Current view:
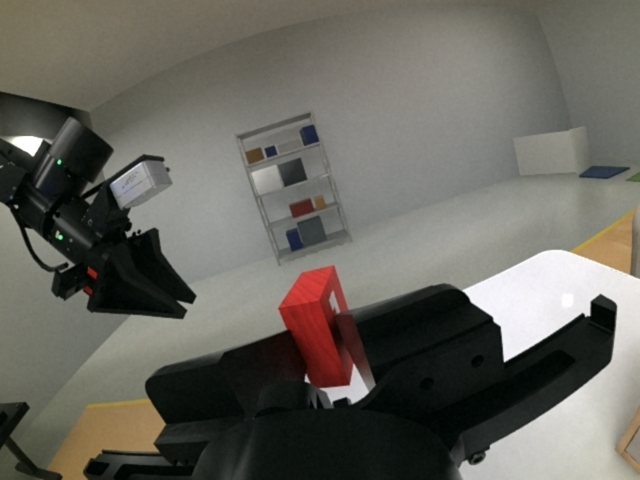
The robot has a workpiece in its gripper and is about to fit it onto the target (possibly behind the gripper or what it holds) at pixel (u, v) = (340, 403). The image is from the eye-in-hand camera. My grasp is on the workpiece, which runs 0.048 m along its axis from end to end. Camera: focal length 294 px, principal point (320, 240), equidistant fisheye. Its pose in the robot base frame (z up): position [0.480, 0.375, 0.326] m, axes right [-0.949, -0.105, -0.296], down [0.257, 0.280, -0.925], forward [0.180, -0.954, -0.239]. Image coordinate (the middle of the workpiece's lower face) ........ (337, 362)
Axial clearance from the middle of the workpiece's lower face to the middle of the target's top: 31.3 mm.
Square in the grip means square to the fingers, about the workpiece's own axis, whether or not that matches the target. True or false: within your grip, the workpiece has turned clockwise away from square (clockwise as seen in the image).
True
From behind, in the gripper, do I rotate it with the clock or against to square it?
against
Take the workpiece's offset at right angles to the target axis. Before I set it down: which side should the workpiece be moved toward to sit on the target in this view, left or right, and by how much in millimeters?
Left, 6.5 millimeters
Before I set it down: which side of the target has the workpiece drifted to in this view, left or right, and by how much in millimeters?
Right, 6.5 millimeters
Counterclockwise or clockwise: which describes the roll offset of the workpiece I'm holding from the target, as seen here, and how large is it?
Clockwise, 13.4°.
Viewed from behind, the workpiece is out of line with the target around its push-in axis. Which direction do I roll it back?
Counterclockwise
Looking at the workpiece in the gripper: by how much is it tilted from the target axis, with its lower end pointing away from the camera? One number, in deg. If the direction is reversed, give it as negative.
-1.6
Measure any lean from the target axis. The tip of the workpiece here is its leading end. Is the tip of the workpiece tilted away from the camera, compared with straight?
No
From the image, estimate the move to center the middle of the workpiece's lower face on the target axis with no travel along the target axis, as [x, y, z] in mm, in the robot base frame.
[6.3, 1.4, 0.0]
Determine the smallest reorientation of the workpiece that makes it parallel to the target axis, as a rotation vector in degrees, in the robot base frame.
[-2, -1, 0]
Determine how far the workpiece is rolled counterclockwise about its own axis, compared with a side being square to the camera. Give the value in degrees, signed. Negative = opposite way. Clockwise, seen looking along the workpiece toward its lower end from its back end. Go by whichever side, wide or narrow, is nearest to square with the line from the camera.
-20.8
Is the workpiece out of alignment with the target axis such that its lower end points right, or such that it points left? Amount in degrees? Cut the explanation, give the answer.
right, 0.1 degrees
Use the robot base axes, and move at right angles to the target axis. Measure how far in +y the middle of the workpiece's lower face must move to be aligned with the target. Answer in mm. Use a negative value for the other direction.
1.4
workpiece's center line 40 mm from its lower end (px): (314, 298)
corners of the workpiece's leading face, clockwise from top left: (327, 343), (357, 338), (350, 385), (312, 389)
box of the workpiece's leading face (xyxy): [312, 338, 357, 389]
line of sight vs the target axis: 44.8 degrees
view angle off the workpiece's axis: 54.2 degrees
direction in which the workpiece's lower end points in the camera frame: [0.30, 0.93, 0.21]
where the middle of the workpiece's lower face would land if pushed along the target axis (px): (351, 400)
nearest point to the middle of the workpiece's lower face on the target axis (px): (325, 366)
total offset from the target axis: 6.5 mm
